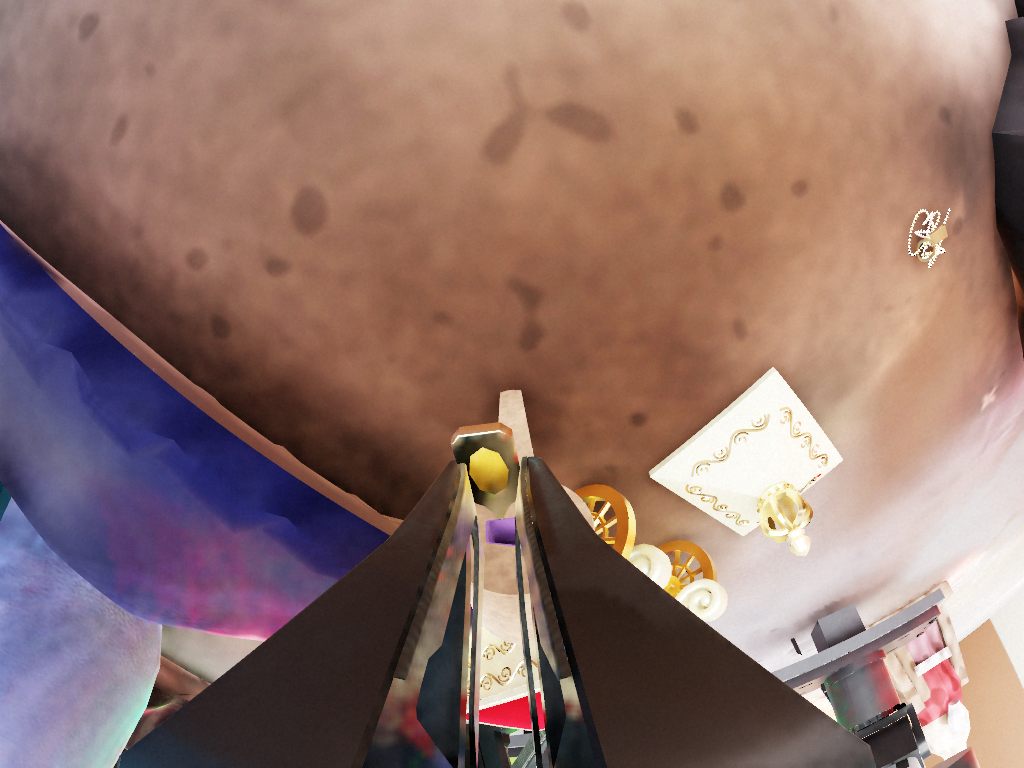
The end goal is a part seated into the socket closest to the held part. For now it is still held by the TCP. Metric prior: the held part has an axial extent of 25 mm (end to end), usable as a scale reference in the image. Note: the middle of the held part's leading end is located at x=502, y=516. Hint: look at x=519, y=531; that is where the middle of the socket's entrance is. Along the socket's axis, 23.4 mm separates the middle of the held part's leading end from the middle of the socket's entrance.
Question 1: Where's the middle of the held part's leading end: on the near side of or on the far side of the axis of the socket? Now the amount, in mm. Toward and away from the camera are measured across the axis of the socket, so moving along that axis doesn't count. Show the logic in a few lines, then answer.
Leading end at x=502, y=516, socket at x=519, y=531
Gap along the axis ≈ 23.4 mm
Pushed straight in, it lands at x=515, y=569
Its miss has a component of 37.1 px to the near side
Scale that way ≈ 3.01 px/mm
Offset = 37.1 / 3.01 = 12.3 mm
Final answer: 12.3 mm to the near side

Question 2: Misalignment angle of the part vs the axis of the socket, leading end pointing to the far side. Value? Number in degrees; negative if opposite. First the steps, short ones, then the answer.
Leading end at x=502, y=516
20 mm back along its center line: x=484, y=448
If it were straight, that would be at x=486, y=453
The difference has a component of 5.3 px to the far side
At about 3.47 px/mm, that's 5.3 / 3.47 = 1.5 mm
Its tail end leans asin(1.5 / 20) = 4° that way, so its leading end points to the near side
Final answer: -4

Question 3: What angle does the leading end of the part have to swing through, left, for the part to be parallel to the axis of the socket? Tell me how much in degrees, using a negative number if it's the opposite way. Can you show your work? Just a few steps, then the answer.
Leading end at x=502, y=516
20 mm back along its center line: x=484, y=448
If it were straight, that would be at x=486, y=453
The difference has a component of 1.1 px left
At about 5.13 px/mm, that's 1.1 / 5.13 = 0.2 mm
Its tail end leans asin(0.2 / 20) = 1° that way, so its leading end points right
Final answer: 1

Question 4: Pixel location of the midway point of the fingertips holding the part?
x=492, y=484

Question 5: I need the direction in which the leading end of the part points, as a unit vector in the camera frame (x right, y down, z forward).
[0.16, 0.84, 0.51]

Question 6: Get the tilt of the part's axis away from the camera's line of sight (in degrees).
43

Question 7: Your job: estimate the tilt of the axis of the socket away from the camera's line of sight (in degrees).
37
